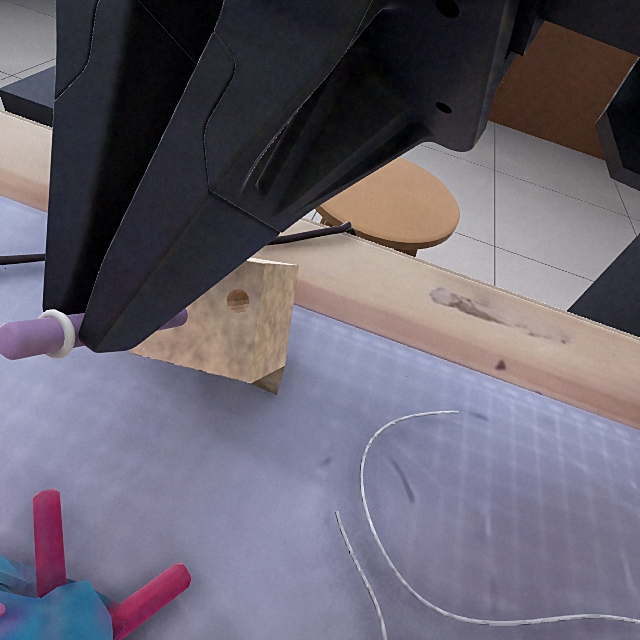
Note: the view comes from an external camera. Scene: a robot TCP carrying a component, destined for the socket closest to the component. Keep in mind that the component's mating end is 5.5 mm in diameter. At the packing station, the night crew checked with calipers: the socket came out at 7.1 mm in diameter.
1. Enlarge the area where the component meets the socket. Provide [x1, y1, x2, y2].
[140, 230, 280, 370]
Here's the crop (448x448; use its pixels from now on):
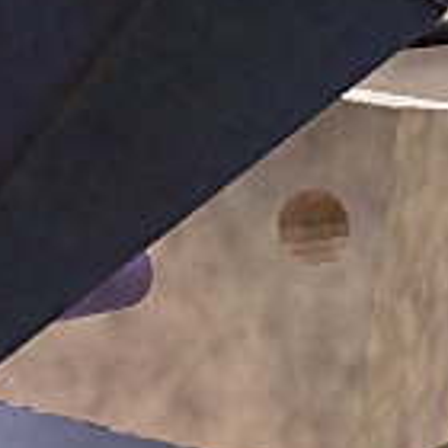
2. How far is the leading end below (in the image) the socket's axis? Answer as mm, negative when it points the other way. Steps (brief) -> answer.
Leading end at (127, 268), socket at (313, 229)
Gap along the axis ≈ 26.2 mm
Pushed straight in, it lands at (303, 244)
Its miss has a component of 14.3 px toward the bottom of the picture
Scale that way ≈ 11.19 px/mm
Offset = 14.3 / 11.19 = 1.3 mm
Final answer: 1.3
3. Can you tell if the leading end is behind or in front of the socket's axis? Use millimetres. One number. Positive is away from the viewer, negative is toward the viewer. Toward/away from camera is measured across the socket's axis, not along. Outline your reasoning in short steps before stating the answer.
Leading end at (127, 268), socket at (313, 229)
Gap along the axis ≈ 26.2 mm
Pushed straight in, it lands at (303, 244)
Its miss has a component of 11.9 px away from the viewer
Scale that way ≈ 9.99 px/mm
Offset = 11.9 / 9.99 = 1.2 mm
Final answer: 1.2
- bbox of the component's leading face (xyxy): [95, 230, 159, 306]
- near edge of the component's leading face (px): (159, 264)
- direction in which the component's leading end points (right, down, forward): [0.33, -0.12, 0.94]
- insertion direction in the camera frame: [0.30, -0.10, 0.95]
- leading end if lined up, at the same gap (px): (138, 249)
